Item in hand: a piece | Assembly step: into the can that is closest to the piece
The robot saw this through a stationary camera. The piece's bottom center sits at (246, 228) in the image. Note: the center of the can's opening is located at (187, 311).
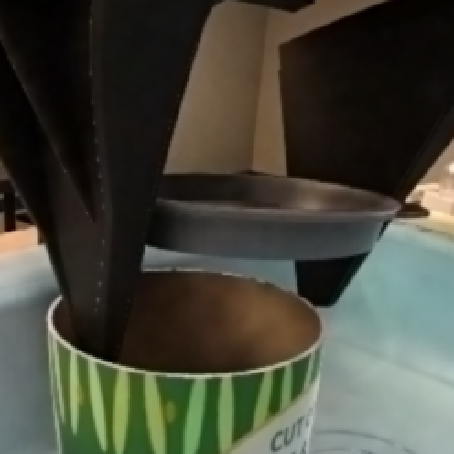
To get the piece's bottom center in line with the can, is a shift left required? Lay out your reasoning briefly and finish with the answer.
Bottom at (246, 228), can at (187, 311)
Gap along the axis ≈ 18.0 mm
Pushed straight in, it lands at (239, 304)
Its miss has a component of 52.0 px right
Scale that way ≈ 4.43 px/mm
Offset = 52.0 / 4.43 = 11.7 mm
Answer: Yes
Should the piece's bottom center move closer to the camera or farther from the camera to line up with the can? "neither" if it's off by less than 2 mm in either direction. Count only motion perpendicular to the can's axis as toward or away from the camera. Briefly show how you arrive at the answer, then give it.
Bottom at (246, 228), can at (187, 311)
Gap along the axis ≈ 18.0 mm
Pushed straight in, it lands at (239, 304)
Its miss has a component of 9.9 px farther from the camera
Scale that way ≈ 1.61 px/mm
Offset = 9.9 / 1.61 = 6.1 mm
Answer: Closer
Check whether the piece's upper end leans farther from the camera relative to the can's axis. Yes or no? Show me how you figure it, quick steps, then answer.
If it were straight, the piece would be seen about 77° from end-on
It's seen about 79° from end-on
Its upper end leans 79 - 77 = 2° farther from the camera, so its bottom points closer to the camera
Answer: Yes
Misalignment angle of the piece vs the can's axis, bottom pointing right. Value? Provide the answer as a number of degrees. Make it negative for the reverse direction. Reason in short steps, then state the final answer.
Bottom at (246, 228)
10 mm back along its center line: (249, 184)
If it were straight, that would be at (251, 184)
The difference has a component of 1.1 px left
At about 4.63 px/mm, that's 1.1 / 4.63 = 0.2 mm
Its upper end leans asin(0.2 / 10) = 1° that way, so its bottom points right
Answer: 1
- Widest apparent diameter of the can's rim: 270 px
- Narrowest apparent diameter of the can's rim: 104 px
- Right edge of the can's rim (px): (320, 320)
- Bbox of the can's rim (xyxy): [52, 270, 322, 375]
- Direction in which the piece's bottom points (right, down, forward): [-0.08, 0.92, 0.39]
